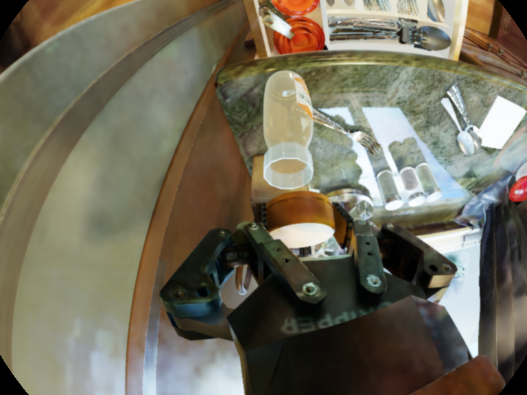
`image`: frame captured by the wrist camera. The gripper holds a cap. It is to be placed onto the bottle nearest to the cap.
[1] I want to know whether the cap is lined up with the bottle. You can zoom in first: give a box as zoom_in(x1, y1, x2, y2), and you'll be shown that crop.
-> zoom_in(220, 100, 400, 280)
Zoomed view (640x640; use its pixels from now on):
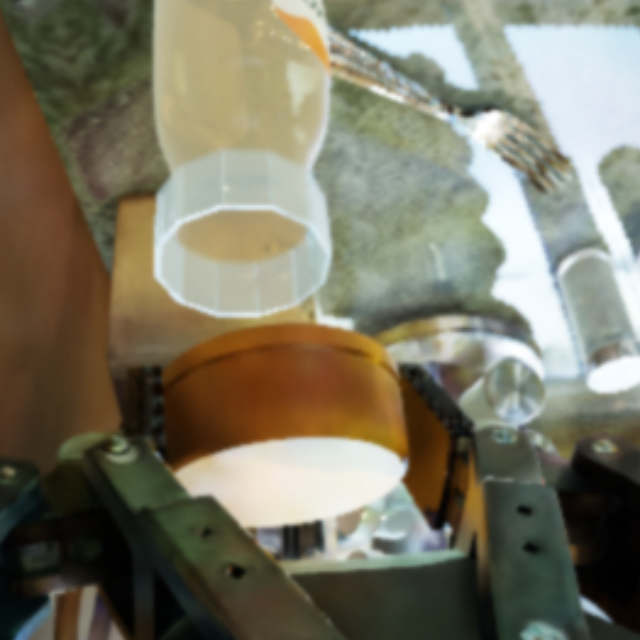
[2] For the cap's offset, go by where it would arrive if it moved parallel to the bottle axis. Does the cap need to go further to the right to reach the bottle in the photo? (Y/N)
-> N
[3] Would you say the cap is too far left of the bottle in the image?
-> No
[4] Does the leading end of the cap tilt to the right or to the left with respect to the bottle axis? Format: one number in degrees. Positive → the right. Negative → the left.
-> -3.0
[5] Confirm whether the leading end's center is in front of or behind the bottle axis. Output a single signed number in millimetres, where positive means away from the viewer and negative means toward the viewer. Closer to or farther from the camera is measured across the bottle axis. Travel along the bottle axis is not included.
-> -10.9
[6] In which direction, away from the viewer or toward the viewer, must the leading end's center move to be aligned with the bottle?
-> away
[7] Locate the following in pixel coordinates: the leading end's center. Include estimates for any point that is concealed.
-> x=276, y=388
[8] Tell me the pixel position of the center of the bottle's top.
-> x=242, y=266
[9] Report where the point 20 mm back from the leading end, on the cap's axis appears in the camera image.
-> x=284, y=472
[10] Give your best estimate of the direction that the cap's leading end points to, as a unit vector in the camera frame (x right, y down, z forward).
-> [-0.01, -0.84, 0.54]
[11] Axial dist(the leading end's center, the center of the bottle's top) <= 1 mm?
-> no
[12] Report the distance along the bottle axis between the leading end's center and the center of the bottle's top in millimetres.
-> 43.8 mm
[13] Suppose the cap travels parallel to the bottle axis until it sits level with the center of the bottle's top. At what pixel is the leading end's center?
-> x=267, y=237
